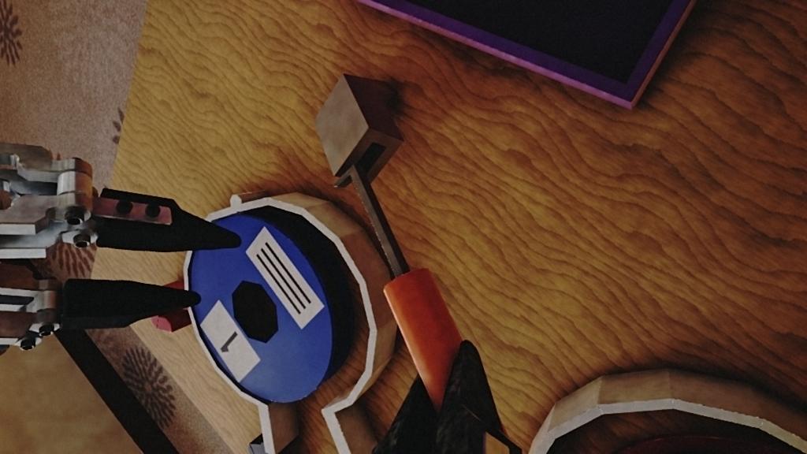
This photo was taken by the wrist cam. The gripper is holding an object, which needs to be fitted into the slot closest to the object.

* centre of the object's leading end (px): [346, 174]
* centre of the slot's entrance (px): [369, 159]
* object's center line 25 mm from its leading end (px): [370, 227]
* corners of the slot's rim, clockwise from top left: [372, 141], [386, 147], [365, 175], [351, 170]
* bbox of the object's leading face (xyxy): [331, 163, 362, 185]
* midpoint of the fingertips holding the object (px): [451, 349]
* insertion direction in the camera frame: [-0.34, -0.75, 0.56]
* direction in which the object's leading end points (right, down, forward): [-0.41, -0.85, 0.33]
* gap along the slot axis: 5.5 mm
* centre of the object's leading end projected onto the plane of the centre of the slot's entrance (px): [343, 165]
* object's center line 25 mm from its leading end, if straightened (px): [364, 220]
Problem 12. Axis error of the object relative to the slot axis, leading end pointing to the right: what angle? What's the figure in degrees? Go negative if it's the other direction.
-1.5
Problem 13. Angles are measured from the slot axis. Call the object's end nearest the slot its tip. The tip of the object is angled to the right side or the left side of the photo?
It is angled to the left side.
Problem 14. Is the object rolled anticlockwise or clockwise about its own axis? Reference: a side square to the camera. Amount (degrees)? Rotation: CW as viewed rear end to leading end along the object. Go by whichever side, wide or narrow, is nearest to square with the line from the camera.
anticlockwise, 35.6°
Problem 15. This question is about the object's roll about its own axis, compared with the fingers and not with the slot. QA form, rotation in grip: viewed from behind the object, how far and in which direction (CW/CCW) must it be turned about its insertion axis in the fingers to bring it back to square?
4.0° CCW
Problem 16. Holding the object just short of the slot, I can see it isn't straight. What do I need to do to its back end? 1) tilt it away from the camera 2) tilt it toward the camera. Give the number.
2
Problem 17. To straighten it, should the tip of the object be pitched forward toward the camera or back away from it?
The tip should be pitched back away from the camera.
